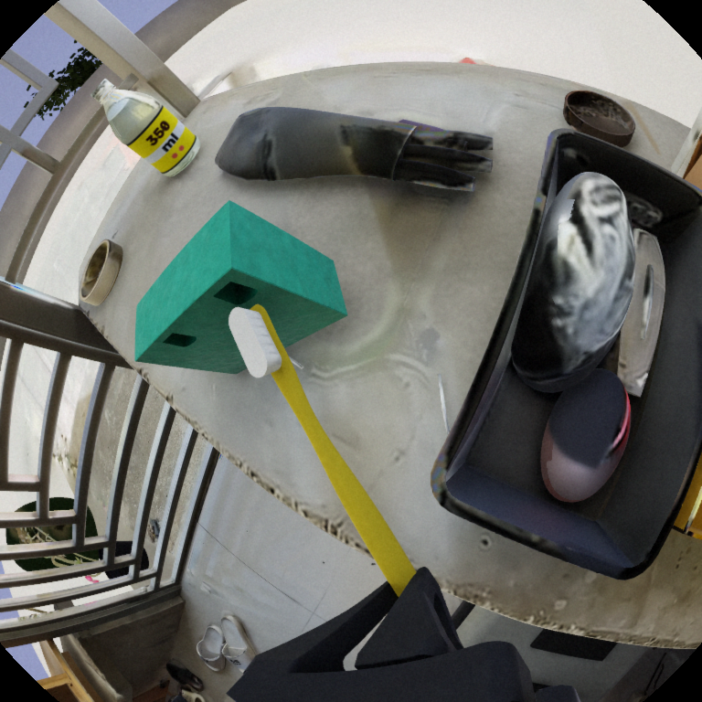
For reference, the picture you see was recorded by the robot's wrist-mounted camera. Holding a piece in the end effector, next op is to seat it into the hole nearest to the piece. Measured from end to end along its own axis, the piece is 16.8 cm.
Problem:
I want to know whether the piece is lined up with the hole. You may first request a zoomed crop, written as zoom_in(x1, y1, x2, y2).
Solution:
zoom_in(130, 250, 320, 440)
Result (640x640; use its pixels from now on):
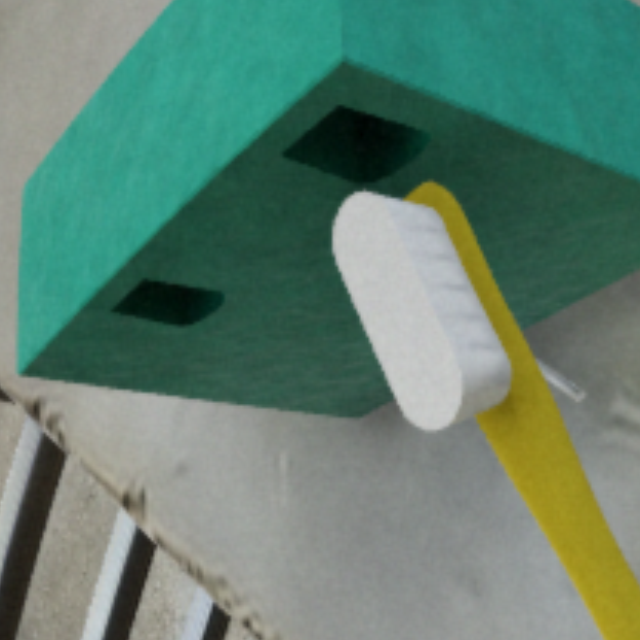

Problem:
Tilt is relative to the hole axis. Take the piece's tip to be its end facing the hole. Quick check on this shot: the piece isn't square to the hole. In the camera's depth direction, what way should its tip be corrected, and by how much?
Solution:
Away from the camera, 2°

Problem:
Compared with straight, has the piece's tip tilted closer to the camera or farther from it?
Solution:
Closer to the camera.

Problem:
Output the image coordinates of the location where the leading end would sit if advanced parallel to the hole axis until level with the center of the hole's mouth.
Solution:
x=379, y=143

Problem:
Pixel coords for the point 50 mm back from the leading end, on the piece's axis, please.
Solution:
x=567, y=573

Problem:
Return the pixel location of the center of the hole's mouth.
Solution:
x=359, y=147

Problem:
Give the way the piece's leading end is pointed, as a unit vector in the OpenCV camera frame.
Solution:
[-0.48, -0.86, 0.17]

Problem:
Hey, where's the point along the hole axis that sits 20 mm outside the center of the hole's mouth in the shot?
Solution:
x=374, y=293

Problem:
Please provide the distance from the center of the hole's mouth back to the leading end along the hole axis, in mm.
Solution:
7.6 mm

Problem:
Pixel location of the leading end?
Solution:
x=384, y=196

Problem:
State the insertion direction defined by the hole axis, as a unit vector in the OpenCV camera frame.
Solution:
[-0.24, -0.92, 0.31]

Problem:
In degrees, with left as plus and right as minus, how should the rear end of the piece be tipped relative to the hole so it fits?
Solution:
+16°

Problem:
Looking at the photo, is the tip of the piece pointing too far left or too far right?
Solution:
It's pointing too far left.

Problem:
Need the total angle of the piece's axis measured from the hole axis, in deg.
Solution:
16°
